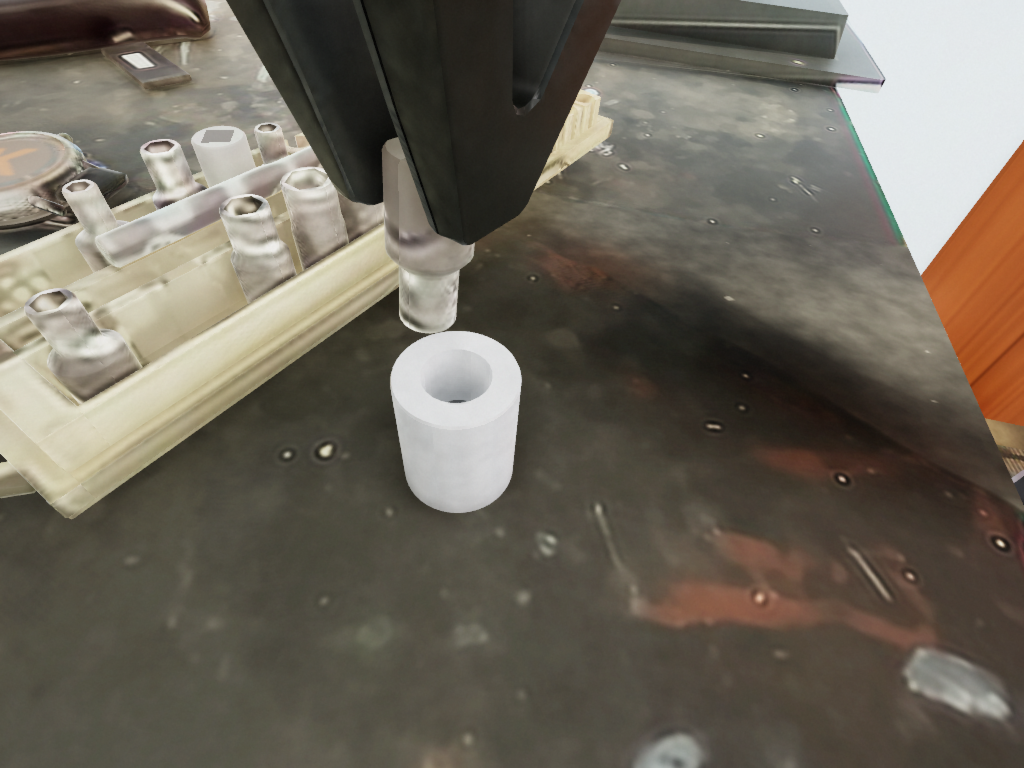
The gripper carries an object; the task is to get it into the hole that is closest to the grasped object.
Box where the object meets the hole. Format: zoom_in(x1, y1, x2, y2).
zoom_in(320, 130, 710, 520)
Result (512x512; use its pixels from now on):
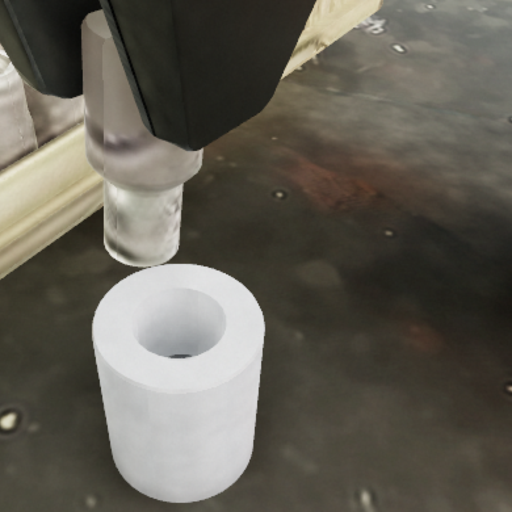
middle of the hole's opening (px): (179, 321)
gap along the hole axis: 18 mm
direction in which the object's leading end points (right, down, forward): [-0.13, 0.73, 0.67]
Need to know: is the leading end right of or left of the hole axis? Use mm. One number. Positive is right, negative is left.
-4
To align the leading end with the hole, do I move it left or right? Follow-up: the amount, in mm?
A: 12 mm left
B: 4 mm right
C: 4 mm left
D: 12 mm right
B
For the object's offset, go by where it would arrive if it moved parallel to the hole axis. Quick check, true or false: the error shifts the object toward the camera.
True
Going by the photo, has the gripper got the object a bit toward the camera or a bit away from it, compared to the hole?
A bit toward the camera, 4 mm.
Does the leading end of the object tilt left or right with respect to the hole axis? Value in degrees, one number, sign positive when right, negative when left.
-5
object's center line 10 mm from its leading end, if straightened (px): (135, 173)
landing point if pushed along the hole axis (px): (150, 347)
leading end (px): (141, 245)
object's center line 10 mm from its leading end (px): (144, 168)
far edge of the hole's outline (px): (176, 287)
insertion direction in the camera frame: [-0.05, 0.66, 0.75]
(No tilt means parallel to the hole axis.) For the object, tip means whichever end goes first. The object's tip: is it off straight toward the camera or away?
Toward, by 5°.
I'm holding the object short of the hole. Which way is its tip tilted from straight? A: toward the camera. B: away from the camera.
A
